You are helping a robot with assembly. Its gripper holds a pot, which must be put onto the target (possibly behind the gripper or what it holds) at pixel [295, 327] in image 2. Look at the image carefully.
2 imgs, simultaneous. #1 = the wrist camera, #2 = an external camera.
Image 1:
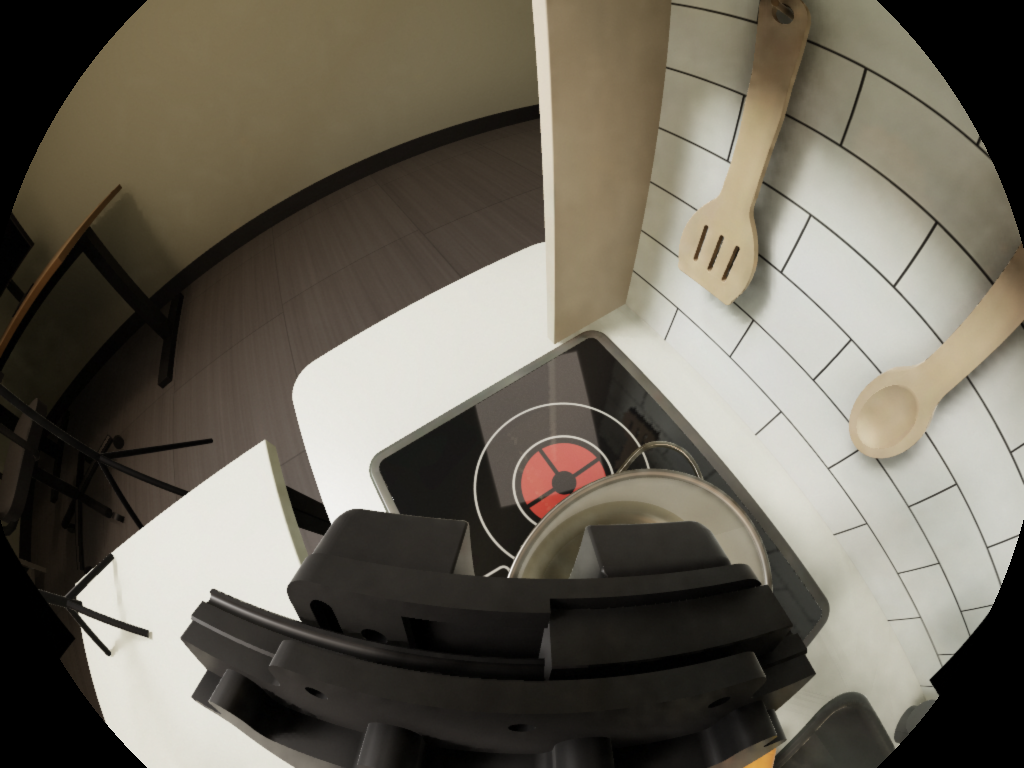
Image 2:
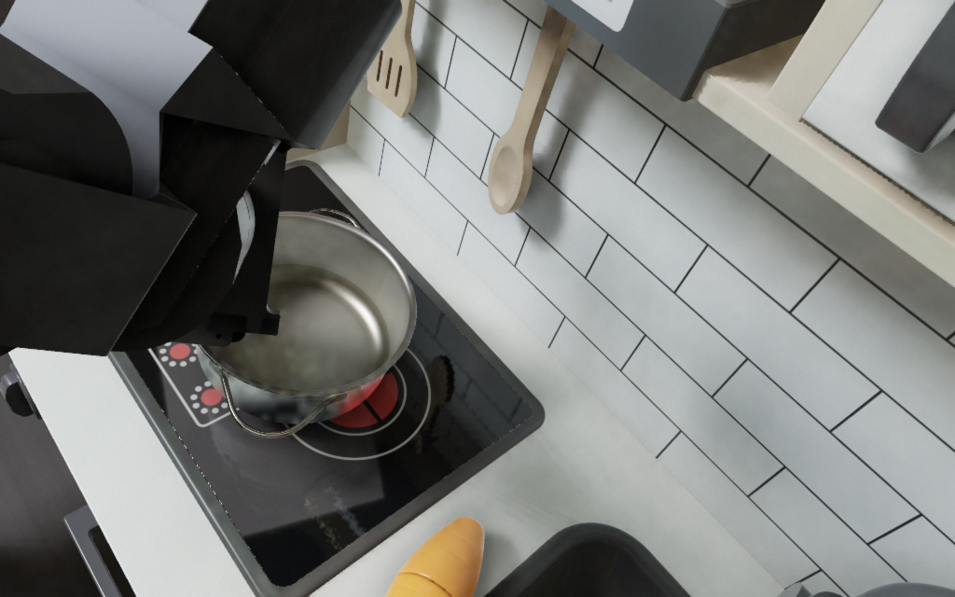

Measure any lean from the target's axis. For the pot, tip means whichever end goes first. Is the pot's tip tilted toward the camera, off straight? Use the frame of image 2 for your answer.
No.
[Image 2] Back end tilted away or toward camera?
toward
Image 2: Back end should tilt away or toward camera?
away
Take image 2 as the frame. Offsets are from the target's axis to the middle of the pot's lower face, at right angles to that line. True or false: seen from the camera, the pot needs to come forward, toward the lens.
False
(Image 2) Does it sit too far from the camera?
No.
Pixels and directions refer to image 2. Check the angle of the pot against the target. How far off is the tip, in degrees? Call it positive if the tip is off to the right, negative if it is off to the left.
-5°
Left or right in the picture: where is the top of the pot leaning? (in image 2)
Right
